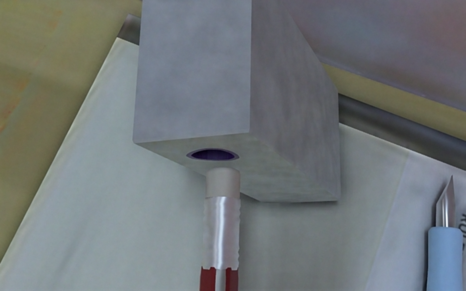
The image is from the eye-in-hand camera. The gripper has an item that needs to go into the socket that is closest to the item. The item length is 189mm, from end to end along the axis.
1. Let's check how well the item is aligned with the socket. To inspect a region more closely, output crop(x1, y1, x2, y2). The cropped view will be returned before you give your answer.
crop(150, 110, 300, 260)
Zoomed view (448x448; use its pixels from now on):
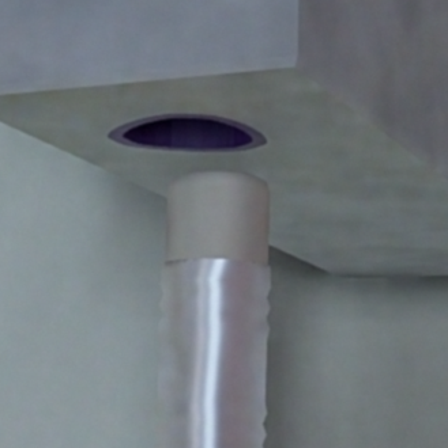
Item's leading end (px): (220, 175)
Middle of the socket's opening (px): (188, 134)
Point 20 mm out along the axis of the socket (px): (178, 443)
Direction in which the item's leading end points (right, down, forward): [0.03, -0.98, 0.19]
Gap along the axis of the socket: 3 mm
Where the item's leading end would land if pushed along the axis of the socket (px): (221, 135)
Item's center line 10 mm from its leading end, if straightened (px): (216, 327)
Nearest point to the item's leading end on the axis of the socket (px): (187, 174)
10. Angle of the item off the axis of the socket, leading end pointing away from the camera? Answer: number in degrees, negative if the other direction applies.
-4
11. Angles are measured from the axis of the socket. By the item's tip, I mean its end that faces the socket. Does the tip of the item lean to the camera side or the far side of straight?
It leans to the camera side, by 4°.
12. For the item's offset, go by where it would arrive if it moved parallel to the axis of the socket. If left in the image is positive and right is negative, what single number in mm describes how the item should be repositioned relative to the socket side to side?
+2 mm
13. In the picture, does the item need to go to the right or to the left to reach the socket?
It needs to go to the left.
